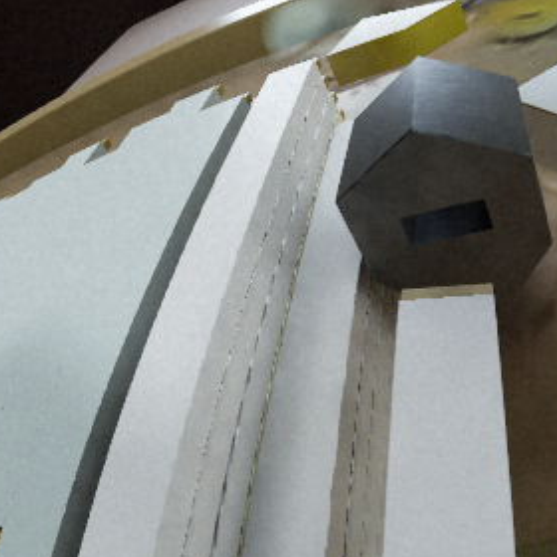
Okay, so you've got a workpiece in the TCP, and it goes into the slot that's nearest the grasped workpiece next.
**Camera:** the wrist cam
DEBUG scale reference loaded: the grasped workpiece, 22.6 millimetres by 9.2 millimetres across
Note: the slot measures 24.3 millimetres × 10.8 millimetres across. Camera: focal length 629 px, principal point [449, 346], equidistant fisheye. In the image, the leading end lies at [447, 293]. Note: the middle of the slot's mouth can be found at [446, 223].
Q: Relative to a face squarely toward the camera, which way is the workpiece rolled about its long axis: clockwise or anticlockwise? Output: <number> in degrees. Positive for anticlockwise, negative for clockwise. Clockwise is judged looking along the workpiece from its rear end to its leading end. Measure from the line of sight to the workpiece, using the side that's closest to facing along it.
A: 4
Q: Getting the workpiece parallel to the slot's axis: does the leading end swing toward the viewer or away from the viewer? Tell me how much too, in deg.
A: Toward, 3 degrees
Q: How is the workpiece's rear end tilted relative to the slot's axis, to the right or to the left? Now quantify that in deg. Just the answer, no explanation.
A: 0 degrees
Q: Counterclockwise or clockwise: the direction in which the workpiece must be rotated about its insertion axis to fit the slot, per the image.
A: counterclockwise
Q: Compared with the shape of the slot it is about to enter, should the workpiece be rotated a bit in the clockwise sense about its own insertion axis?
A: No
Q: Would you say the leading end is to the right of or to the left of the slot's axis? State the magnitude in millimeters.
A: 0 mm
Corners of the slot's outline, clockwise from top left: [399, 218], [484, 198], [493, 228], [411, 246]
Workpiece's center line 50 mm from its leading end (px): [449, 462]
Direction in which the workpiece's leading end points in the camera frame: [-0.01, -0.72, 0.70]
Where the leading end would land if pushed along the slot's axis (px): [447, 224]
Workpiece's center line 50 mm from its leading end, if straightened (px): [448, 470]
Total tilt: 3 degrees
